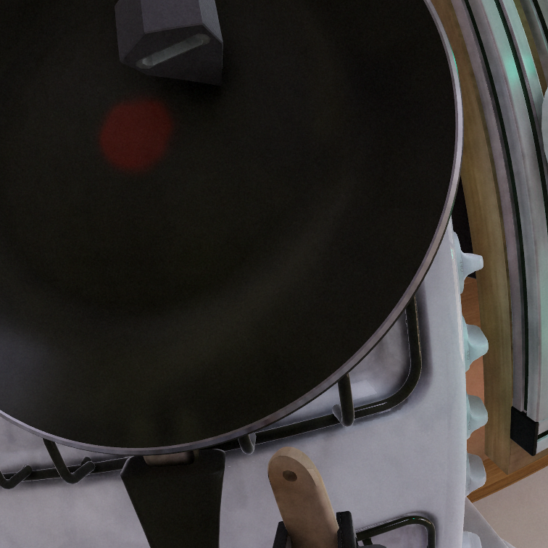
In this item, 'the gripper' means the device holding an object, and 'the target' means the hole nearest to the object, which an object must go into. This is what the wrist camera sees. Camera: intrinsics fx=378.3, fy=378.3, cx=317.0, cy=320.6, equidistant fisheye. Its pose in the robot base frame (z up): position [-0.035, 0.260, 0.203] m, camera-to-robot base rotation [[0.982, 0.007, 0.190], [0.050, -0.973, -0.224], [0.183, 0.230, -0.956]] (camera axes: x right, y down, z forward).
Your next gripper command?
Roll the object 10° clockwise, as seen from its back end. Shift the object 5.1 mm left and 6.2 mm to the far side. Then guide it straight in.
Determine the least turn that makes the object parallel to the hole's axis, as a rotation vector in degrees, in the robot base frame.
[0, 0, -1]
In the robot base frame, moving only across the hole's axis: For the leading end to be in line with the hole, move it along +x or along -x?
-x
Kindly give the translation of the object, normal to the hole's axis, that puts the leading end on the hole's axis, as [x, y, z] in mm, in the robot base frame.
[-5.4, -1.5, -5.7]
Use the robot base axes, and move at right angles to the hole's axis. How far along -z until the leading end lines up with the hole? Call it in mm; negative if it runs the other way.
5.7
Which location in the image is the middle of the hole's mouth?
x=172, y=51
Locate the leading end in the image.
x=285, y=451
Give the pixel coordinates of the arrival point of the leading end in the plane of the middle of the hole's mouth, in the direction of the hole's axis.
x=185, y=40
